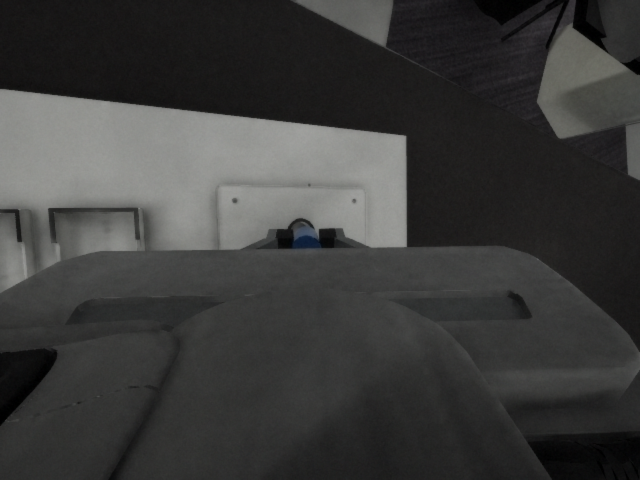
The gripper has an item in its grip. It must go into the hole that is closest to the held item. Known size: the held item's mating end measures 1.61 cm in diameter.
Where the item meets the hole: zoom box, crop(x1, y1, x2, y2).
crop(270, 180, 380, 290)
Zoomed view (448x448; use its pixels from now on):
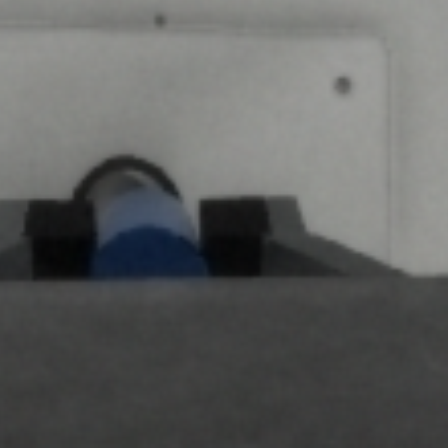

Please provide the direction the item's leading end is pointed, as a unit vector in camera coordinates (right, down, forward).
[-0.05, -0.15, 0.99]

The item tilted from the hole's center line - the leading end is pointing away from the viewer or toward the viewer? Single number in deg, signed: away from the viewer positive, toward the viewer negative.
+20.7

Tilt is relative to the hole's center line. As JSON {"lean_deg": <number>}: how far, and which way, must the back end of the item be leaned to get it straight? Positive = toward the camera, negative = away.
{"lean_deg": -20.7}

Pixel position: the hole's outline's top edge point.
(132, 169)

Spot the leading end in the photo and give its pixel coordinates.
(146, 234)

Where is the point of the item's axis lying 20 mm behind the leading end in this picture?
(146, 253)

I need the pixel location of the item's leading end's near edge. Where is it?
(99, 227)

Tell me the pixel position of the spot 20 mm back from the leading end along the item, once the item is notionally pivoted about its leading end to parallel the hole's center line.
(194, 240)

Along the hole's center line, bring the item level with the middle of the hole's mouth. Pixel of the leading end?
(126, 232)

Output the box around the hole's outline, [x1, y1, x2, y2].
[81, 169, 171, 266]

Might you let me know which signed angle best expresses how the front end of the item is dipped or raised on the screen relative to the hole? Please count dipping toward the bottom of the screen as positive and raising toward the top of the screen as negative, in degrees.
-8.0°

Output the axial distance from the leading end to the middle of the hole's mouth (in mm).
9.7

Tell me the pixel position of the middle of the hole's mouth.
(127, 218)
